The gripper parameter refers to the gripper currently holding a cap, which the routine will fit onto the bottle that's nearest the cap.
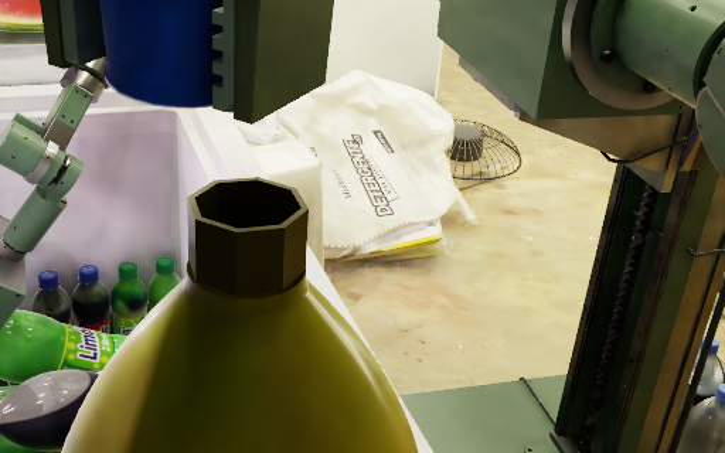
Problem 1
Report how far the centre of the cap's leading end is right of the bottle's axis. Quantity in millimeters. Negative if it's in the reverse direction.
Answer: -10.2
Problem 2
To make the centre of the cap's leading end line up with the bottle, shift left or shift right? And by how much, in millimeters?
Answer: 10.2 mm right
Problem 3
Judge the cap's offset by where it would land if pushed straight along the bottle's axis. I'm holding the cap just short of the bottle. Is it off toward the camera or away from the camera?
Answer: It's off toward the camera.
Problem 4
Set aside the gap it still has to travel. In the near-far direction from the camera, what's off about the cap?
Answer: It's too near the camera.
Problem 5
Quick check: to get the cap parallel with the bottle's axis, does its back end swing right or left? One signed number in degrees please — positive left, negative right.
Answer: -3
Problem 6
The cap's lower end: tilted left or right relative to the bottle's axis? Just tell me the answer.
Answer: Right
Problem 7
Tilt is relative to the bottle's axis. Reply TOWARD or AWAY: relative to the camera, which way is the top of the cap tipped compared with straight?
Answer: TOWARD
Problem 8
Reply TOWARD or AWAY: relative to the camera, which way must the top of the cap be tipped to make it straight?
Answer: AWAY
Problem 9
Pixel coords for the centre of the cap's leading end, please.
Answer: [195, 68]
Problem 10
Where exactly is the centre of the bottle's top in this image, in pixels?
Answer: [248, 203]
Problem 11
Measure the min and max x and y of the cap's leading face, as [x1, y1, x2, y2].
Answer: [104, 34, 283, 108]
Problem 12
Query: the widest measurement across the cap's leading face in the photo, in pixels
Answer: 179
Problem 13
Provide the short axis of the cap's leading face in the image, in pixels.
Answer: 74
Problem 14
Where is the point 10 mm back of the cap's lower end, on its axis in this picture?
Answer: [191, 14]
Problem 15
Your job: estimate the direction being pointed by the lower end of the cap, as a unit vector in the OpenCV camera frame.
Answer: [-0.04, 0.82, 0.57]
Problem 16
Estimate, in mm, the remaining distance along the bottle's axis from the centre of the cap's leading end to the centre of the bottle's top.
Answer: 31.8 mm
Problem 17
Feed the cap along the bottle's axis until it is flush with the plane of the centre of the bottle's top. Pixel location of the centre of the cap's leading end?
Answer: [197, 223]
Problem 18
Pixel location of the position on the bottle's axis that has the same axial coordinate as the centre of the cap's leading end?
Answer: [251, 54]
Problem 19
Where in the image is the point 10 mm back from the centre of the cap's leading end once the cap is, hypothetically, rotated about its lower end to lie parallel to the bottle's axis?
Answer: [194, 13]
